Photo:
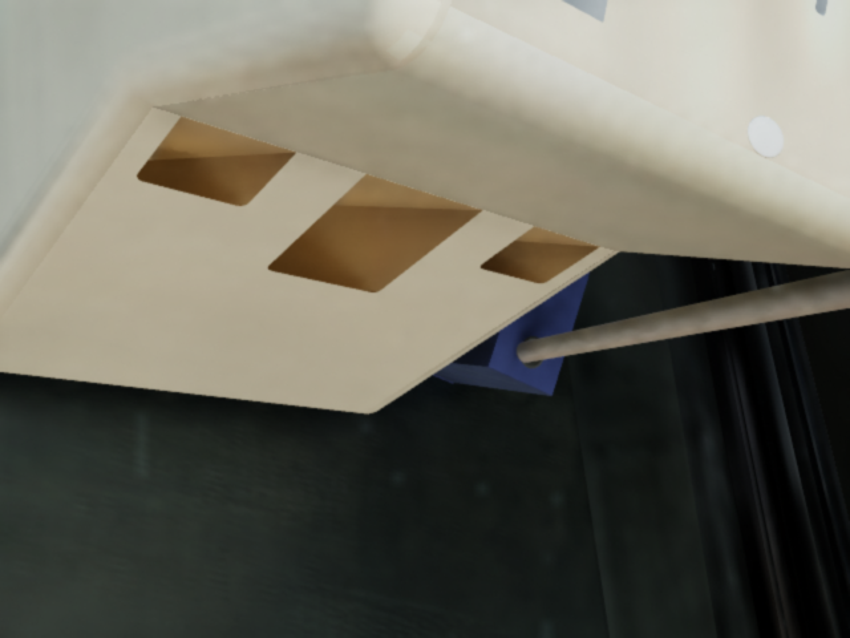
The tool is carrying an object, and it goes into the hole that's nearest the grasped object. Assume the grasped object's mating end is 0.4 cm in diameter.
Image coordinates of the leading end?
(521, 352)

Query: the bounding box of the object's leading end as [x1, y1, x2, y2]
[513, 342, 528, 363]

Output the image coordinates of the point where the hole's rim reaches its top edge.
(533, 338)

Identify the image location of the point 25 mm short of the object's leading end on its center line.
(636, 330)

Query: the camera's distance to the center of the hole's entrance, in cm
16.5 cm

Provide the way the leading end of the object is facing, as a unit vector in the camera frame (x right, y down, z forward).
[-0.63, 0.17, 0.76]

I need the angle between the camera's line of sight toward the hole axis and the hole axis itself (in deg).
39 degrees

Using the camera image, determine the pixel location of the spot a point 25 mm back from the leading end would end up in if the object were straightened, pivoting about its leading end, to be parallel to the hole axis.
(624, 361)

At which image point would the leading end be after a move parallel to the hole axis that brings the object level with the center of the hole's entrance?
(519, 352)

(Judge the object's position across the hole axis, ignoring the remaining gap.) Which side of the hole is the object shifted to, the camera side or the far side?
The camera side, 2.9 mm.

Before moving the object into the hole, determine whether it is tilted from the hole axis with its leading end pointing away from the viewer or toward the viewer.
toward

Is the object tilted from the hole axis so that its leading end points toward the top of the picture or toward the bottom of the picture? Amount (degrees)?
down, 11 degrees
